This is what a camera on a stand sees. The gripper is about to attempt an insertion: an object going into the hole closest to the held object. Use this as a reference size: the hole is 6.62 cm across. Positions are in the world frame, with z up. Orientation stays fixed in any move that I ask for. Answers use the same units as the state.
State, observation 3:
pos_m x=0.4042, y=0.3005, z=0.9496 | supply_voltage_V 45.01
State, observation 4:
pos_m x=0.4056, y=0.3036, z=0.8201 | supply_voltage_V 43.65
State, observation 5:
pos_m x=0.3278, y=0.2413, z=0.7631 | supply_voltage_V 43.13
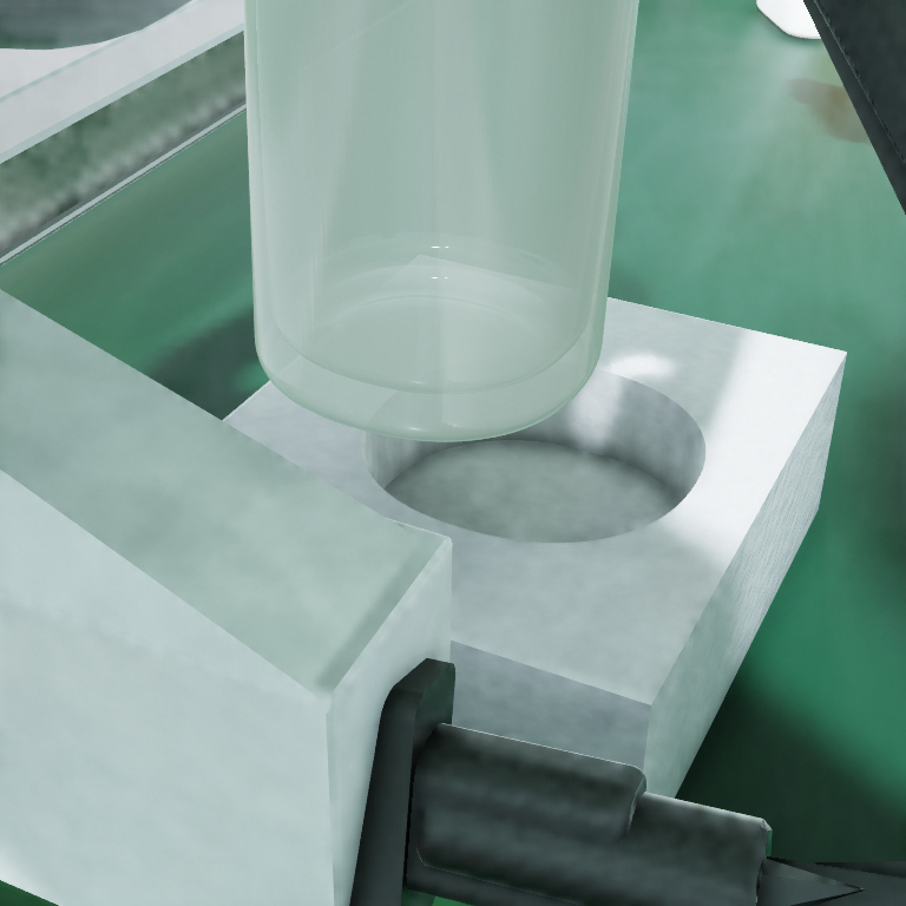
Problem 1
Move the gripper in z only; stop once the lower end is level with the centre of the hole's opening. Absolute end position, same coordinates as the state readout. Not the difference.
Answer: x=0.3278, y=0.2413, z=0.7485
